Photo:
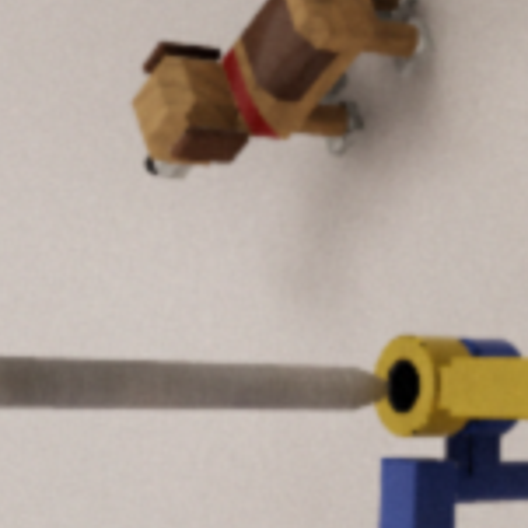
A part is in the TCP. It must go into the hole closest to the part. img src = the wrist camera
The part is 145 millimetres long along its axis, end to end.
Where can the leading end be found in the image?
(378, 389)

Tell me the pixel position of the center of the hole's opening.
(402, 386)

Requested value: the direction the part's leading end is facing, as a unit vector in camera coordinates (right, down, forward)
[0.76, -0.11, 0.64]

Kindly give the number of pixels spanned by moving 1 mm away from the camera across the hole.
4.6

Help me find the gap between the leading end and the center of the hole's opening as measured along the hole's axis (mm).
6.1 mm

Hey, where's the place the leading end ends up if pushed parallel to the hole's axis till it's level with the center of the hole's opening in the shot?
(412, 389)

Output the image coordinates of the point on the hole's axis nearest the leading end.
(368, 385)

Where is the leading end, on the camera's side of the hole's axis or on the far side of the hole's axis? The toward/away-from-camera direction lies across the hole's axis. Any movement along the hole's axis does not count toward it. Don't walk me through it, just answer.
camera's side

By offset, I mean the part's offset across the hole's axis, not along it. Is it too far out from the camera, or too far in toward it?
Too far in toward the camera, 2.3 mm.

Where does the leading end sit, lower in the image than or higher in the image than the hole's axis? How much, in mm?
lower, 0.4 mm
